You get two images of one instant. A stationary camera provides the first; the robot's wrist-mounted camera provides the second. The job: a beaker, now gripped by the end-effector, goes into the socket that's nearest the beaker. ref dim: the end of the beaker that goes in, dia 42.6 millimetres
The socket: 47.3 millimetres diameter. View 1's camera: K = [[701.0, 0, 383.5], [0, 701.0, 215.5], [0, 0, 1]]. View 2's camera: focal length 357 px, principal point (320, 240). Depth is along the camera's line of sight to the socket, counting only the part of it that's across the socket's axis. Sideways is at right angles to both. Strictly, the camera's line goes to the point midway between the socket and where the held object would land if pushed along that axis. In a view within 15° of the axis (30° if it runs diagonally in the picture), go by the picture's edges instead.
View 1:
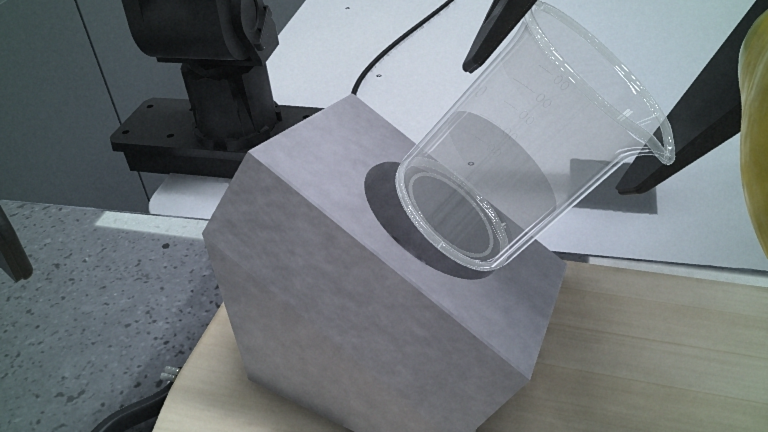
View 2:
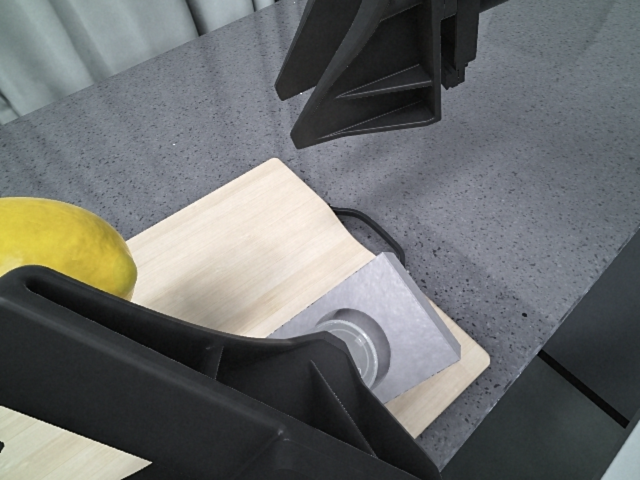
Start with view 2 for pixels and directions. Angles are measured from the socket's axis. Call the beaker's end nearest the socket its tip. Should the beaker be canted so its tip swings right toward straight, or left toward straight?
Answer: Left
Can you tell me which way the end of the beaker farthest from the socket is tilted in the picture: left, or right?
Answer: Left
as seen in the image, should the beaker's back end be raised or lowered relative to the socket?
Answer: it should be raised.
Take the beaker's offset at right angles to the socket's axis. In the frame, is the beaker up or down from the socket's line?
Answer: It's down from the line in the frame.
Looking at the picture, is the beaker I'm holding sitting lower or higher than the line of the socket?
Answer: lower
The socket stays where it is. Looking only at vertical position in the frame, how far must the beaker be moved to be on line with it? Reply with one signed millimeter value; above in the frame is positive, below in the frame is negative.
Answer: +2.5 mm
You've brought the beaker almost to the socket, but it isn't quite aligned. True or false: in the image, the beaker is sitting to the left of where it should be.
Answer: True
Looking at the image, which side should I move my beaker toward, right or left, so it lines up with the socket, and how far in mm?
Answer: Right, 2.4 mm
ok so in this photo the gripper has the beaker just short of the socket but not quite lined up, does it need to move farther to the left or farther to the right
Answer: farther to the right
